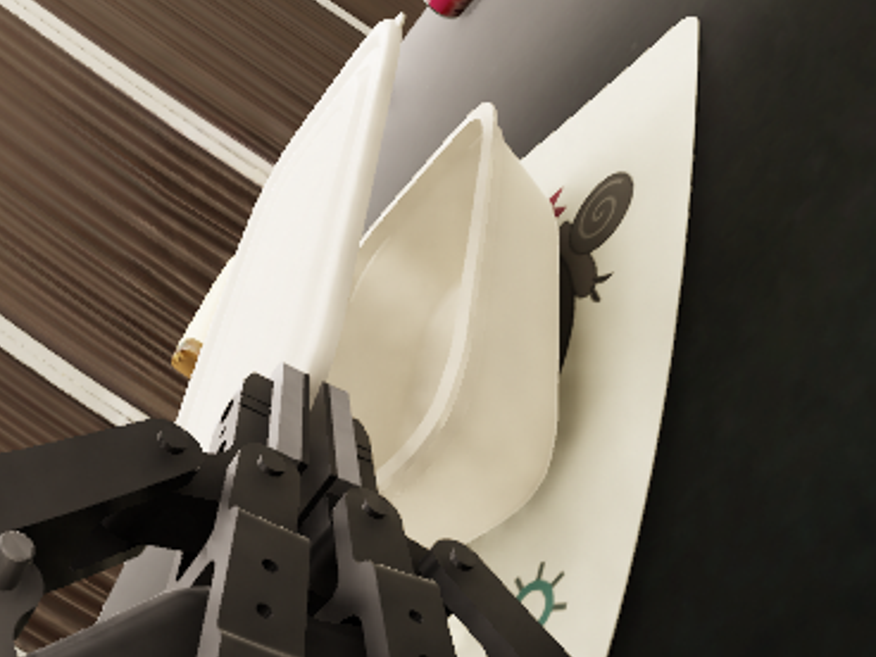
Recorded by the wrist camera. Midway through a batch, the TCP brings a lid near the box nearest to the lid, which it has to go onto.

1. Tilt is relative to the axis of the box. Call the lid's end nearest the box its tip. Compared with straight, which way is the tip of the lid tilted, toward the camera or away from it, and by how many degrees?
Away from the camera, 5°
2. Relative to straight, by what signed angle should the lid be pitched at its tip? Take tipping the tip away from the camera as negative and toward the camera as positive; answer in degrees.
+5°
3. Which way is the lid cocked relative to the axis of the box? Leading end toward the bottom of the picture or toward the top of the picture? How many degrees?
up, 6°
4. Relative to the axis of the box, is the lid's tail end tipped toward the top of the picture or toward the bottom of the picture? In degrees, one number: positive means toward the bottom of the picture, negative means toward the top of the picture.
6
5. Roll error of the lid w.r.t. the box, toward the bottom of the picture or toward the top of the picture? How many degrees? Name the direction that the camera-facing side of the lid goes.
down, 8°
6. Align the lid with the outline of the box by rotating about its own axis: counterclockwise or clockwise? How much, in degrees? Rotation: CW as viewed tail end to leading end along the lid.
counterclockwise, 8°
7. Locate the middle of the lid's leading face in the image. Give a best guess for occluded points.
(288, 266)
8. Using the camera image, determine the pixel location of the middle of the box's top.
(374, 314)
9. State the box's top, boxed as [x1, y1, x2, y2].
[230, 104, 493, 570]
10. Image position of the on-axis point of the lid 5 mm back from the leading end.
(275, 260)
